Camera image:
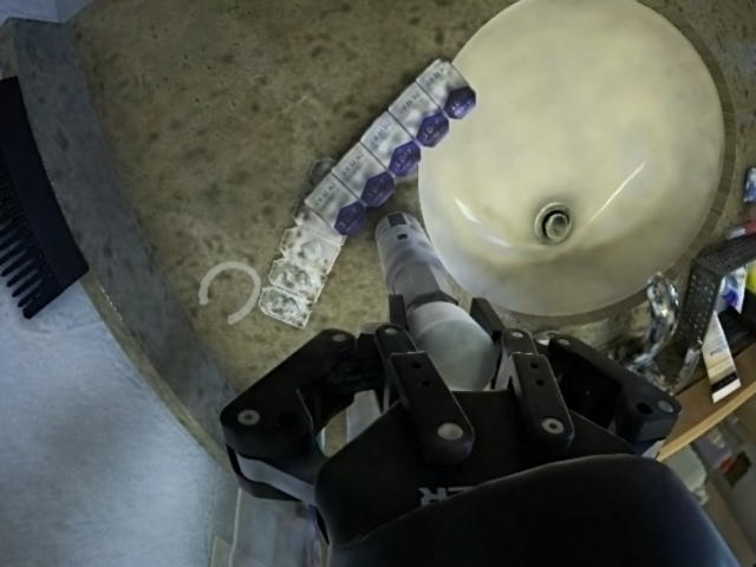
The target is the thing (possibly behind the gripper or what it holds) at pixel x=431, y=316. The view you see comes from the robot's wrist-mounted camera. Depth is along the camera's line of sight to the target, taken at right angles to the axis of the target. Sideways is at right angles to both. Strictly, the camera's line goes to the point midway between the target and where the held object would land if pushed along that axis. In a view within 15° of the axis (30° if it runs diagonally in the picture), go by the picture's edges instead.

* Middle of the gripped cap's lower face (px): [437, 336]

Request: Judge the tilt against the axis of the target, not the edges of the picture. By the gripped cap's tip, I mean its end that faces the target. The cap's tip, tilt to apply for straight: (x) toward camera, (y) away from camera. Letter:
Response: x
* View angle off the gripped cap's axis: 19°
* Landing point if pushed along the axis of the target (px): [431, 320]
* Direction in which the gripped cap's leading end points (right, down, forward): [0.01, -0.14, 0.99]

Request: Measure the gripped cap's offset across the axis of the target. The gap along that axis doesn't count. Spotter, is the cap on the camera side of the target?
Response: No

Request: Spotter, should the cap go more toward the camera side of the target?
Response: Yes
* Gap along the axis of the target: 13.8 mm
